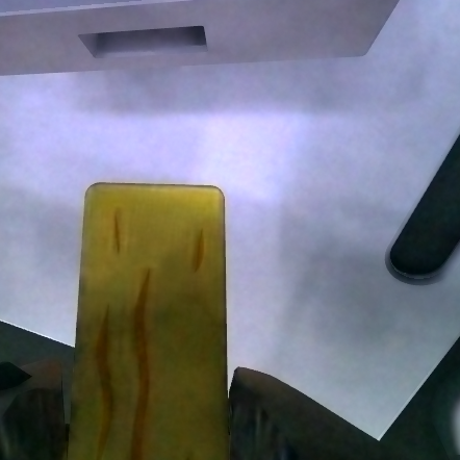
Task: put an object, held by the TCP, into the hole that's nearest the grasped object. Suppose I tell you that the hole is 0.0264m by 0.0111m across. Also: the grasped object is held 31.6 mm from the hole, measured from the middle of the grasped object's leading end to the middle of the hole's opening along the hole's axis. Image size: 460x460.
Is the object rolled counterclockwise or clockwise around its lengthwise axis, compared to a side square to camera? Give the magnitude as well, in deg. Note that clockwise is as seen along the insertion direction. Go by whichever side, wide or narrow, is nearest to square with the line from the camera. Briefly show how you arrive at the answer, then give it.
Across its leading end, its midline runs from [90, 186] to [218, 190]
Square to the camera, that would run from [90, 186] to [218, 189]
So it's rolled about 2° clockwise
=> 2 degrees clockwise
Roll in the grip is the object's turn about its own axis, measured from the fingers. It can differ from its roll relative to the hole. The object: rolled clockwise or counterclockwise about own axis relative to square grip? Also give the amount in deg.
5 degrees clockwise
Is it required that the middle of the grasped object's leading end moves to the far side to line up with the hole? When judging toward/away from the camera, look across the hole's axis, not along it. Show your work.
Leading end at [154, 188], hole at [144, 43]
Gap along the axis ≈ 31.6 mm
Pushed straight in, it lands at [160, 39]
Its miss has a component of 4.4 px to the near side
Scale that way ≈ 2.32 px/mm
Offset = 4.4 / 2.32 = 1.9 mm
=> Yes
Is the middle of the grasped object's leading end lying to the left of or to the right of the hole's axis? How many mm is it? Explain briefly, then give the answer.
Leading end at [154, 188], hole at [144, 43]
Gap along the axis ≈ 31.6 mm
Pushed straight in, it lands at [160, 39]
Its miss has a component of 15.4 px right
Scale that way ≈ 4.7 px/mm
Offset = 15.4 / 4.7 = 3.3 mm
=> 3.3 mm right
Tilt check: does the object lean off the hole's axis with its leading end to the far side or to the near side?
Far side
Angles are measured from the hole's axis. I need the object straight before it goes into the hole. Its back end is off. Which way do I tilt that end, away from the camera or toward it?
Away from the camera.
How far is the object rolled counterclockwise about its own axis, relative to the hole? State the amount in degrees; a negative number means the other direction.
-14
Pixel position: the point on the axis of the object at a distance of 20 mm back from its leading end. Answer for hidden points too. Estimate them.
[152, 295]
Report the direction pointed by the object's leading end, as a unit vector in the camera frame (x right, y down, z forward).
[0.02, -0.97, 0.25]
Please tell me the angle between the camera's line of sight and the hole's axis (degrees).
62
